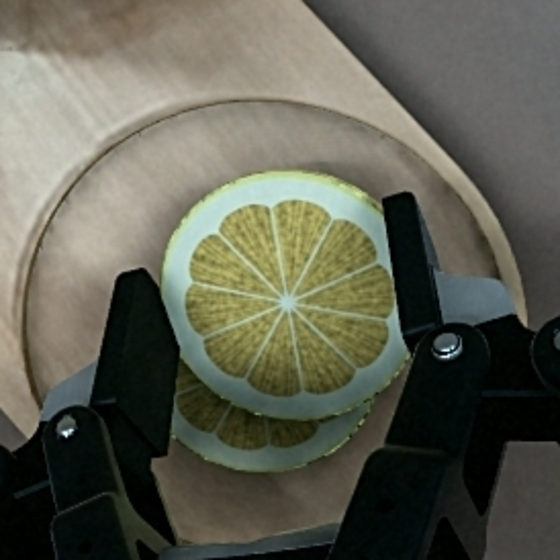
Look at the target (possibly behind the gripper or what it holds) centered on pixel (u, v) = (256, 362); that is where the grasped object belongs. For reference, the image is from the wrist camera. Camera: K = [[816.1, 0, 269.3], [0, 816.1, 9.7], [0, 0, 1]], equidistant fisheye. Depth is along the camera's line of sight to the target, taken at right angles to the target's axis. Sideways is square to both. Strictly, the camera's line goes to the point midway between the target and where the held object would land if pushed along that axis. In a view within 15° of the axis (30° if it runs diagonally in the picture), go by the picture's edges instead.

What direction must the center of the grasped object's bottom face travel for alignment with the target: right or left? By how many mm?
1.6 mm left
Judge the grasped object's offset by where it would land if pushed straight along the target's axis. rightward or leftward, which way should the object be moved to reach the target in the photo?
leftward
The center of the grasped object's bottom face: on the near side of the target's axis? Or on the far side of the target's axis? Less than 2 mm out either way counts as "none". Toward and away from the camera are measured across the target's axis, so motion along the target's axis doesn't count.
near side
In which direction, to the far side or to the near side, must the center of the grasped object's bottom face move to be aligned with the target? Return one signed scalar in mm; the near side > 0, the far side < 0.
-19.7
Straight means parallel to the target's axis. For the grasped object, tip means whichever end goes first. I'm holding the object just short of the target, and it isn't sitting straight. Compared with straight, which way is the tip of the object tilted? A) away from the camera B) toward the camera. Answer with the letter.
B
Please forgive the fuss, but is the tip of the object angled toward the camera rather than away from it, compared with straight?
Yes
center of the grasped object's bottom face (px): [290, 296]
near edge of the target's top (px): [301, 250]
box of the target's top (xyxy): [134, 241, 380, 473]
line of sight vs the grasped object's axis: 21 degrees
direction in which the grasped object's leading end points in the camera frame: [0.20, 0.02, 0.98]
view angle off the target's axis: 19 degrees
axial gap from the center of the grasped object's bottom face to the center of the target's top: 6.7 mm
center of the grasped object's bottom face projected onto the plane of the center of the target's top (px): [293, 290]
